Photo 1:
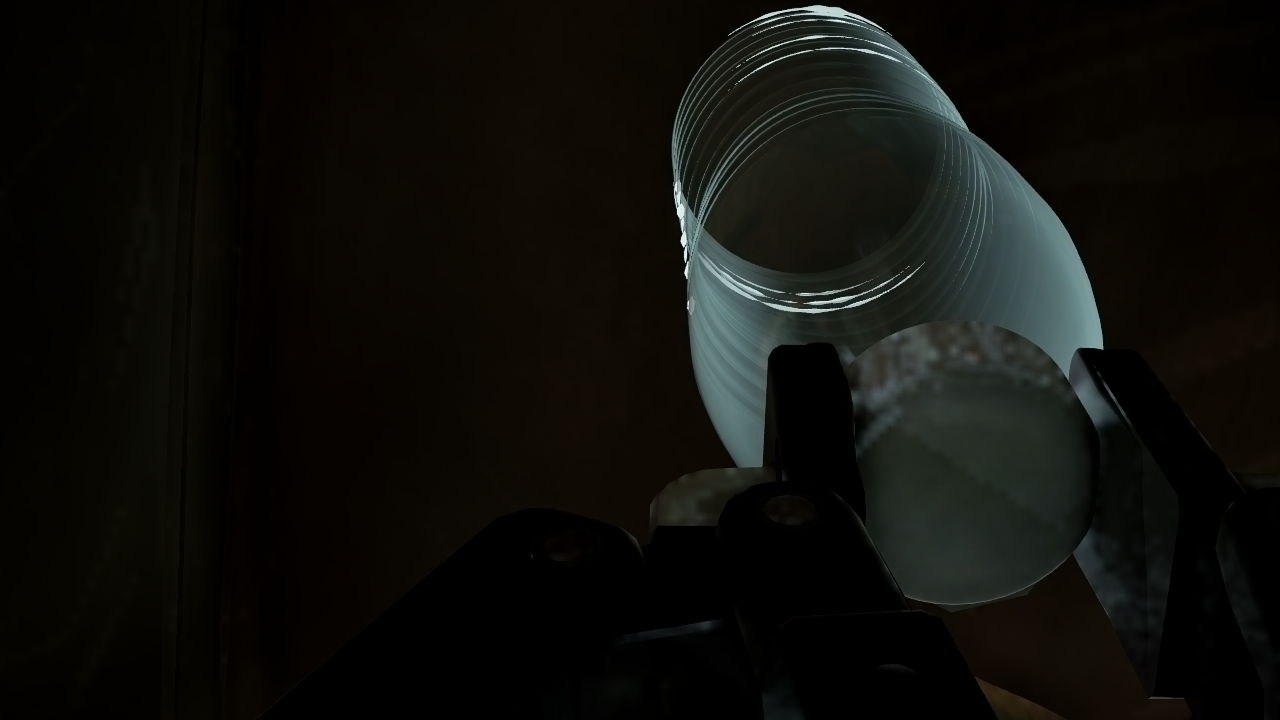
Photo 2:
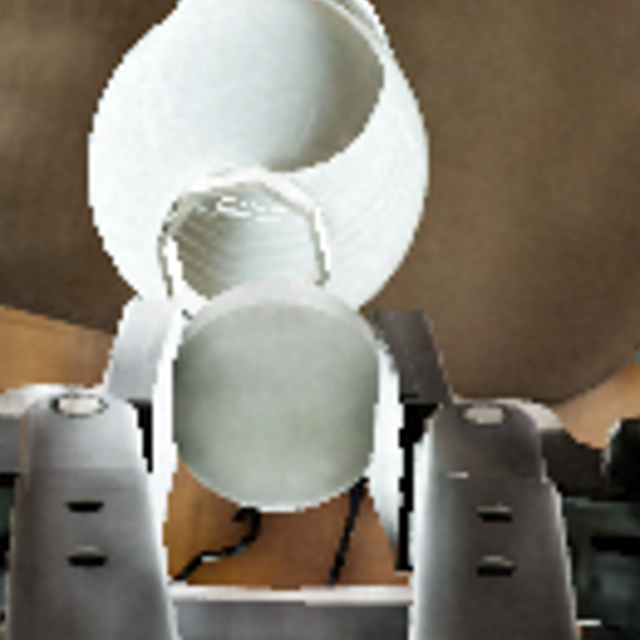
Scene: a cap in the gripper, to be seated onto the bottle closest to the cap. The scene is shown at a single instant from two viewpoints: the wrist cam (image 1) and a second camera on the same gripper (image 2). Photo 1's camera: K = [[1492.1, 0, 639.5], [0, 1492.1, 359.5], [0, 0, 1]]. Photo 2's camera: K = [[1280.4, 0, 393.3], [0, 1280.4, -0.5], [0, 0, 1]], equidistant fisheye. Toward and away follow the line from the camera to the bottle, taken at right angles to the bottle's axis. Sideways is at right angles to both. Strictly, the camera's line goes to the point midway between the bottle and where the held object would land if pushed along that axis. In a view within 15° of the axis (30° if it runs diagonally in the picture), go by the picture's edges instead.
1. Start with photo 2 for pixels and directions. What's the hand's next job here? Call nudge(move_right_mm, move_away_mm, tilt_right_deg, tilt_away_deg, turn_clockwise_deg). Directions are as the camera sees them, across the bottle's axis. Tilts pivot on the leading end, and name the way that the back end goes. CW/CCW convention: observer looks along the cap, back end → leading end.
nudge(-6.1, -14.3, -1, 2, 0)
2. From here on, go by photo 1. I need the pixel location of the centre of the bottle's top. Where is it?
(972, 524)
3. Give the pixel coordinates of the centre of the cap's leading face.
(946, 440)
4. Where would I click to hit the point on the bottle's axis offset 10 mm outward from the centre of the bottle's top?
(989, 566)
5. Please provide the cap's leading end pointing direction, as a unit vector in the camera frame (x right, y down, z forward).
[0.02, -0.40, 0.91]
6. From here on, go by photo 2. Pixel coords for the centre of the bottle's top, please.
(242, 263)
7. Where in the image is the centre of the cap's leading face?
(277, 380)
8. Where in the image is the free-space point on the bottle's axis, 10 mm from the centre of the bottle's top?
(239, 285)
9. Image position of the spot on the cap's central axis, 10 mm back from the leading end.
(278, 407)
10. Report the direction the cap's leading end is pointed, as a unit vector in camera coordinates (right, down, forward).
[-0.09, -0.07, 0.99]
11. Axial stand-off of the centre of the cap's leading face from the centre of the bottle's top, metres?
0.0071 m
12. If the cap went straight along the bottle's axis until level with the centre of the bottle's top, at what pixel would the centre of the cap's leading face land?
(278, 361)
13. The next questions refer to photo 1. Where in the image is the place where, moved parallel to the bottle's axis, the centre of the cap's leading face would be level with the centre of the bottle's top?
(934, 414)
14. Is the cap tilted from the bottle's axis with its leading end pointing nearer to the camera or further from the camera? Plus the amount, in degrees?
1 deg nearer
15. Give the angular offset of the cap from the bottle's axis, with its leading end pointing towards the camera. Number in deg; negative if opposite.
1
